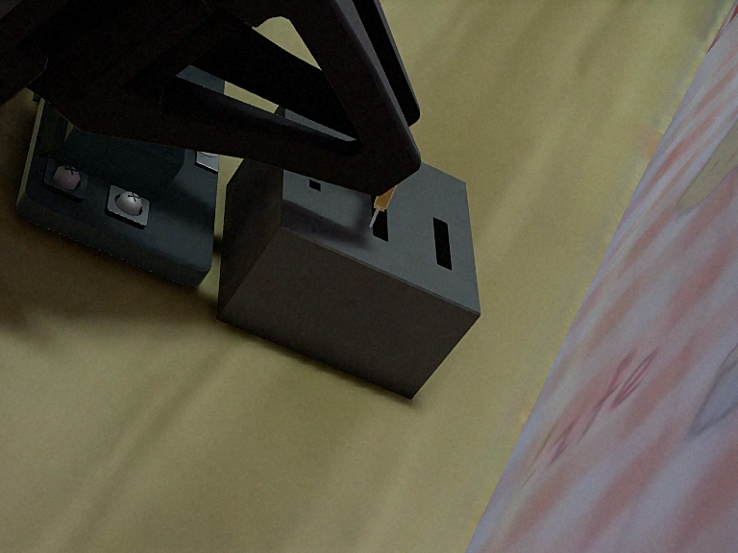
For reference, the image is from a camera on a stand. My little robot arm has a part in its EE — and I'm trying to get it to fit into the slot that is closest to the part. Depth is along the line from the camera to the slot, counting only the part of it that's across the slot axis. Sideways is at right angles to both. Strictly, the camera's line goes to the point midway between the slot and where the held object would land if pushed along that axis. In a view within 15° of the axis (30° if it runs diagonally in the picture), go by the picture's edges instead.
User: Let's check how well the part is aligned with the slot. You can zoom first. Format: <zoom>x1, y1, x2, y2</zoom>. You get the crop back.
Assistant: <zoom>310, 170, 430, 290</zoom>
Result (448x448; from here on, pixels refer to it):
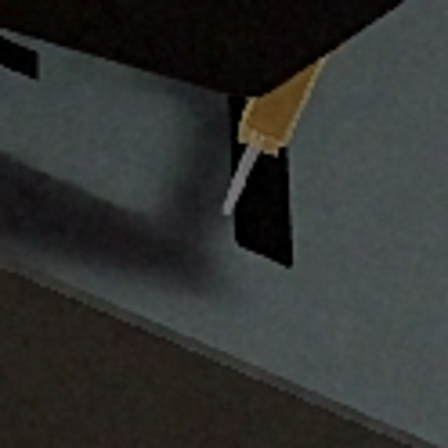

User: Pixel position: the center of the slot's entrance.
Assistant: (260, 167)

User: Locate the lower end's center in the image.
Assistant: (245, 157)

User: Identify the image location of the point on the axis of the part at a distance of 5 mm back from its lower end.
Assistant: (272, 99)

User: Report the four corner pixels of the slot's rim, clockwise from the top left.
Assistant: (227, 68), (284, 94), (293, 270), (235, 243)

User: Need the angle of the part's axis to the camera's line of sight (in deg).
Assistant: 56°

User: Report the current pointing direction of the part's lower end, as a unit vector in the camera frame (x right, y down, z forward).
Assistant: [-0.34, 0.73, 0.59]

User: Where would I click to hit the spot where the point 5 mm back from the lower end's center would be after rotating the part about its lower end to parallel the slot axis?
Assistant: (285, 104)

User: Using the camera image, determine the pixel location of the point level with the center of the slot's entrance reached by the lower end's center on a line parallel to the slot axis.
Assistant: (232, 175)

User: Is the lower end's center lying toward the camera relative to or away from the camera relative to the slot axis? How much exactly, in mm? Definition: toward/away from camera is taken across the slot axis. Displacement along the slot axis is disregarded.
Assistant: toward, 2.9 mm

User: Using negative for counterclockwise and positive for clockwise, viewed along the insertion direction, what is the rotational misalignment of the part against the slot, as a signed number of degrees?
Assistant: +13°

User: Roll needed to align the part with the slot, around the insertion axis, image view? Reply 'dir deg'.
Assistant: ccw 13

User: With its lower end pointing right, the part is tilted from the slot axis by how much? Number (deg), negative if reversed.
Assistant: +10

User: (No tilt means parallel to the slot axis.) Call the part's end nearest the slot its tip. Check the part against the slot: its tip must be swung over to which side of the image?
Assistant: Left
